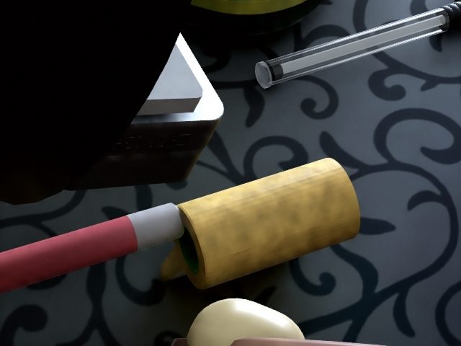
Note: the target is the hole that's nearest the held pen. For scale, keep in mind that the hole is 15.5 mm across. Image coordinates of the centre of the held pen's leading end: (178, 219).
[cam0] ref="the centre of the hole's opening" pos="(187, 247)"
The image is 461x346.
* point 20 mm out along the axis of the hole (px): (128, 267)
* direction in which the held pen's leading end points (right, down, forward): [0.90, -0.26, 0.35]
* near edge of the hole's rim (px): (194, 246)
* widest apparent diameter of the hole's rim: 50 px
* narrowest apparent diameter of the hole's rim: 14 px
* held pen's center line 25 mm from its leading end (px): (103, 242)
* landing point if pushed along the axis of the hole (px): (179, 218)
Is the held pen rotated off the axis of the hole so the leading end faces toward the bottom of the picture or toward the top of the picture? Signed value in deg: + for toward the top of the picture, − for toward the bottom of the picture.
-1
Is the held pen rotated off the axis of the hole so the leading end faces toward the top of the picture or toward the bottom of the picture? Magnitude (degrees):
1° down
